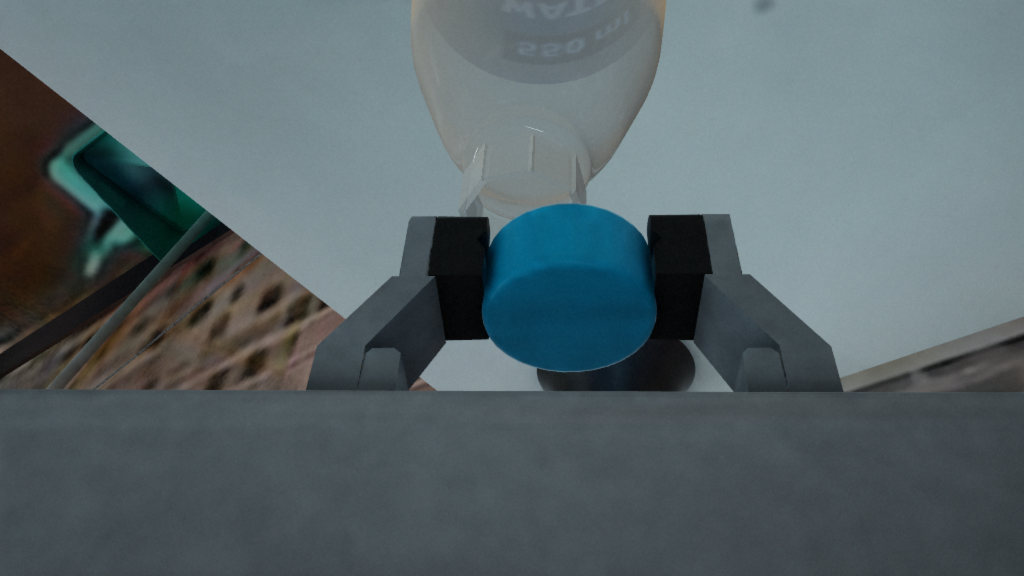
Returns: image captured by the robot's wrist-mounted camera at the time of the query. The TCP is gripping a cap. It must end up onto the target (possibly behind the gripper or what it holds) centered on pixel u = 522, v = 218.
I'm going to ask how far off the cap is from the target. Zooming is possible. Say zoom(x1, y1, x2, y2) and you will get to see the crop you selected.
zoom(390, 80, 730, 420)
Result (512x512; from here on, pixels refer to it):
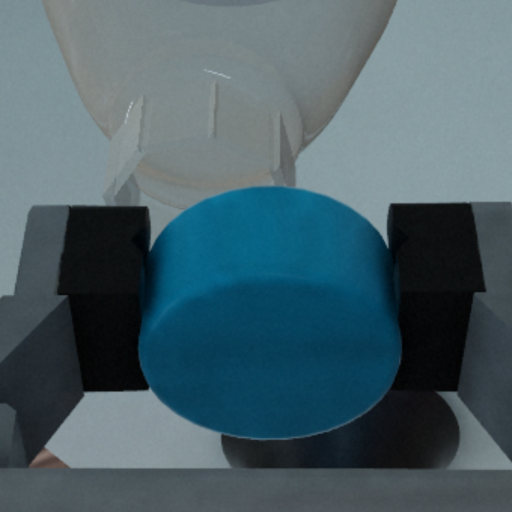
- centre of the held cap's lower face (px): (268, 273)
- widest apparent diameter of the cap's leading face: 248 px
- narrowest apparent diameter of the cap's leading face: 171 px
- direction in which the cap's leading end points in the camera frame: [0.04, -0.74, 0.67]
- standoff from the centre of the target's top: 12.2 mm
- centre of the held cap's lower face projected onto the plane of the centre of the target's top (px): (270, 207)
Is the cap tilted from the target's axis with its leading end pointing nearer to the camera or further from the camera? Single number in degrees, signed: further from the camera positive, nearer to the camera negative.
-1
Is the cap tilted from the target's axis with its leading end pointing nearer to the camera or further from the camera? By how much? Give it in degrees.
nearer, 1°
